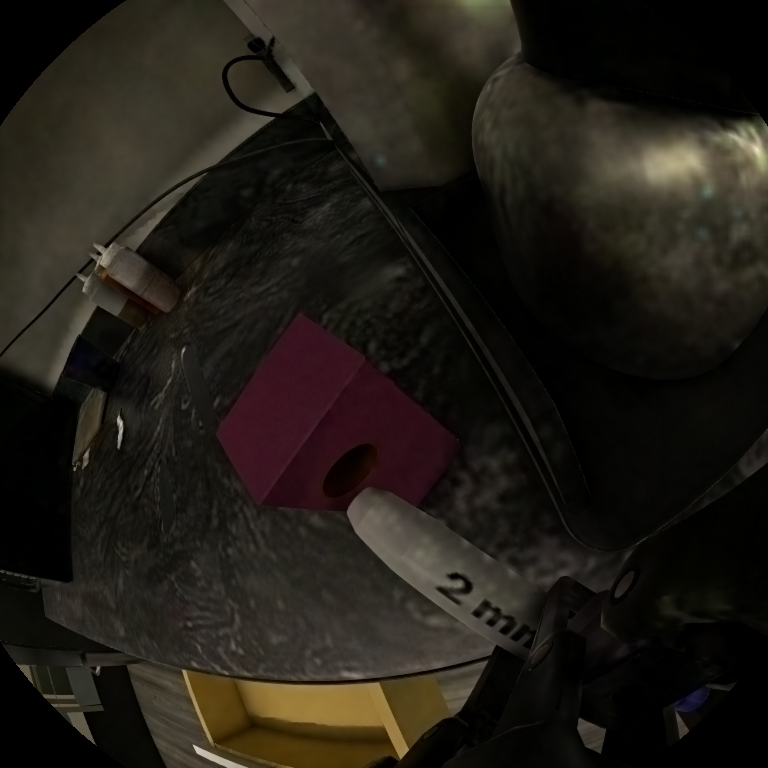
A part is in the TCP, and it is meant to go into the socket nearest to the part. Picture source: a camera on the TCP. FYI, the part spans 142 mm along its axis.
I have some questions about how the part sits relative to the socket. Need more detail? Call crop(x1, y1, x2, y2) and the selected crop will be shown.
crop(240, 350, 580, 690)
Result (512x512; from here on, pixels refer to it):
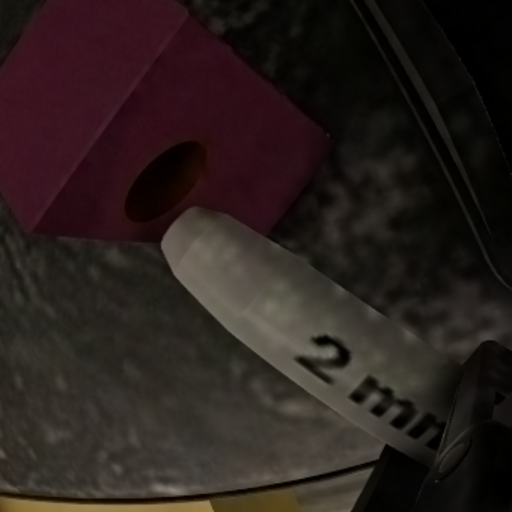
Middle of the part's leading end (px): (178, 226)
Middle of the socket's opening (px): (167, 183)
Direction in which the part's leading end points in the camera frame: [-0.77, -0.48, 0.42]
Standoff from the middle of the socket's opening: 8.9 mm
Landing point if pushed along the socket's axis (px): (149, 197)
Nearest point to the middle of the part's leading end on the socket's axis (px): (196, 211)
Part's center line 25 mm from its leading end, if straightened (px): (271, 316)

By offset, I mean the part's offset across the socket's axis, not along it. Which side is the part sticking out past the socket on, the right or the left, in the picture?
left

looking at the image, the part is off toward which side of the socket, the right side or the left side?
the left side

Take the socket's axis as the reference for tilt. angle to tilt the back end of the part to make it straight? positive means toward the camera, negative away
+7°

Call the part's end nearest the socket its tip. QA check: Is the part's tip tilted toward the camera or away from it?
The tip is tilted 7° toward the camera.

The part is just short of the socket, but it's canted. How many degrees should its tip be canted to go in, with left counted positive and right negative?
-6°

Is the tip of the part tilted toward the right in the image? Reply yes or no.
no
